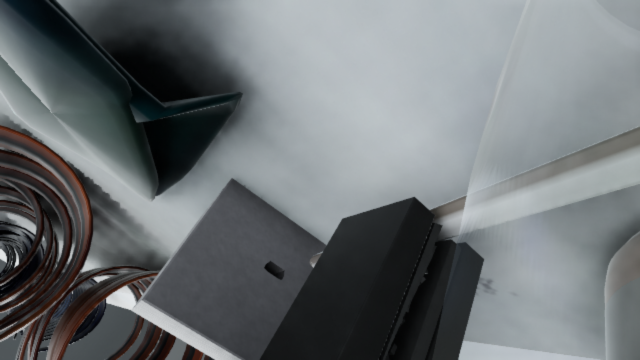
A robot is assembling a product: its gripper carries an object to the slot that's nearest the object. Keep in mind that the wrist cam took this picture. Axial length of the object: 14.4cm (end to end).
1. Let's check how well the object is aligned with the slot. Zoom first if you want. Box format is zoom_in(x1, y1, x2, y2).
zoom_in(260, 220, 370, 330)
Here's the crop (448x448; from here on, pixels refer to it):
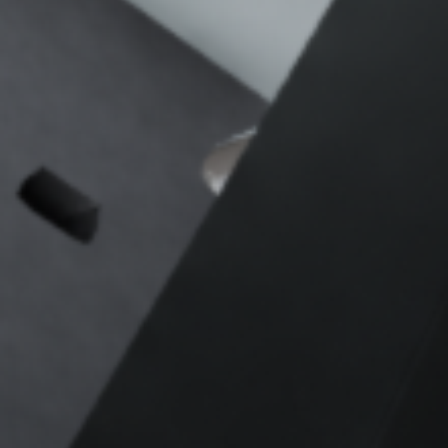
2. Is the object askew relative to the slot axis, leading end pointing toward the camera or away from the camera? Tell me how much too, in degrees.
Hard to tell from this view: probably between 23° toward and 7° away. I'd look again from closer, or from another side.
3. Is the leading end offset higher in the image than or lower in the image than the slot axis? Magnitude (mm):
lower, 3.4 mm
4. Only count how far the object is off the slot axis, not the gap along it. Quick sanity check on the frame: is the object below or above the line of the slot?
Below
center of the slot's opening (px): [61, 204]
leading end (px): [229, 182]
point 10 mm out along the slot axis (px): [100, 189]
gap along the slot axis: 34.7 mm
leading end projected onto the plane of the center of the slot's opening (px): [70, 237]
